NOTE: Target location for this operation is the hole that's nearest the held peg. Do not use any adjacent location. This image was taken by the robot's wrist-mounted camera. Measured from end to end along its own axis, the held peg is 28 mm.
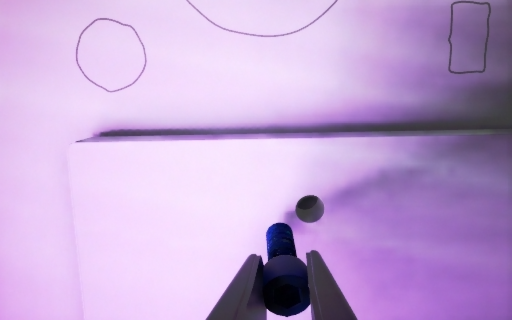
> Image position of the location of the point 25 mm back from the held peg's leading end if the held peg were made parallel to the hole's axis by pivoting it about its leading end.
[284, 271]
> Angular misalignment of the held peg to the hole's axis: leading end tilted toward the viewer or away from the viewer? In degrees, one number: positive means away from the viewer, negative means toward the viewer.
-11
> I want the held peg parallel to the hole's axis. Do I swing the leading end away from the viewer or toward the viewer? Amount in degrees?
Away, 11°
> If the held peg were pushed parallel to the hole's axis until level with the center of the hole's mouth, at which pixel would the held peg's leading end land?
[278, 225]
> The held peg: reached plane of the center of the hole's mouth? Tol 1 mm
No
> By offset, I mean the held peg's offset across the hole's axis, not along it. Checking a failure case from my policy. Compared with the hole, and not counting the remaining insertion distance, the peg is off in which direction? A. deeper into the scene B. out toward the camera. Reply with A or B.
A
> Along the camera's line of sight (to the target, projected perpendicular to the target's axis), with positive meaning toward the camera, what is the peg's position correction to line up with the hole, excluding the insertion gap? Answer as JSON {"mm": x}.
{"mm": 2.4}
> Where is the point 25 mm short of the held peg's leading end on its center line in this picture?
[286, 288]
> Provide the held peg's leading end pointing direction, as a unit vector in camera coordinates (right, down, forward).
[-0.01, -0.36, 0.93]
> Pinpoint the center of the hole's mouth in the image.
[310, 209]
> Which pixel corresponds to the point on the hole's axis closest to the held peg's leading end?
[313, 216]
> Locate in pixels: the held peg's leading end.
[279, 233]
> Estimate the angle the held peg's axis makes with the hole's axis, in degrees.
11°
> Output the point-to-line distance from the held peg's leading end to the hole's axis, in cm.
1.13 cm
